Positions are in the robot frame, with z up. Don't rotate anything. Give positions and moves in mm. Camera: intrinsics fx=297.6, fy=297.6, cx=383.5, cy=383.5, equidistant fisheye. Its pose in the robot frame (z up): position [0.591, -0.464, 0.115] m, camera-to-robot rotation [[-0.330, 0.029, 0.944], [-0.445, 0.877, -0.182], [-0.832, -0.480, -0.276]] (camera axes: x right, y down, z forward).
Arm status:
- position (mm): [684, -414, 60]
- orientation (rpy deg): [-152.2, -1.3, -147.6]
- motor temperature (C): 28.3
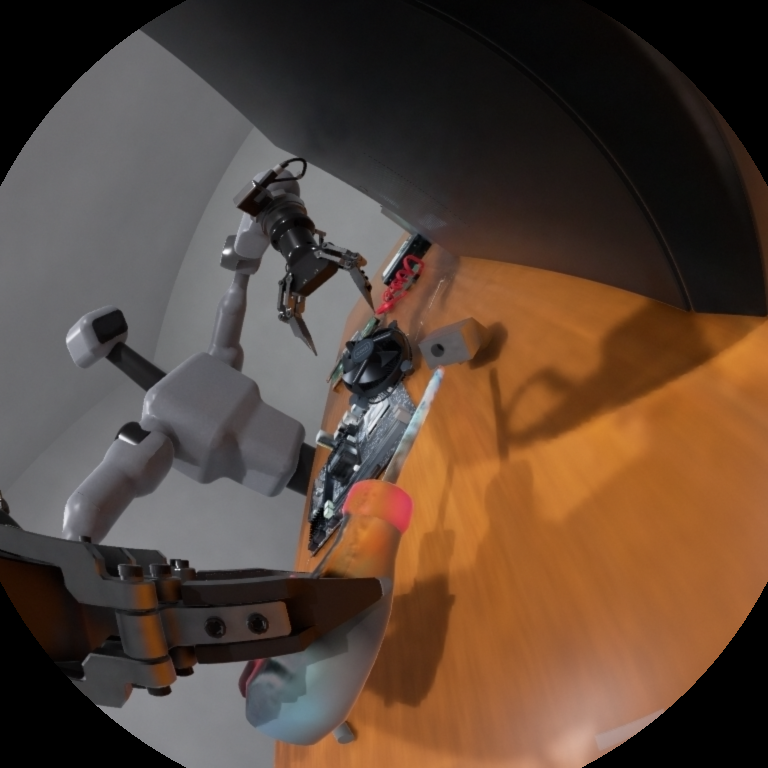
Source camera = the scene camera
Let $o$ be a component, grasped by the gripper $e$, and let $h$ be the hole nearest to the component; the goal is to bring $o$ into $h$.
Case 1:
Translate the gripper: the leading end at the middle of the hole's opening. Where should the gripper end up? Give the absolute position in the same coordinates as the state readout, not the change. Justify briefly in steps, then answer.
Now at [684, -414, 60]
Move by [14, -15, 1]
x: 684 + 14 = 698
y: -414 - 15 = -429
z: 60 + 1 = 61
Answer: [698, -429, 61]
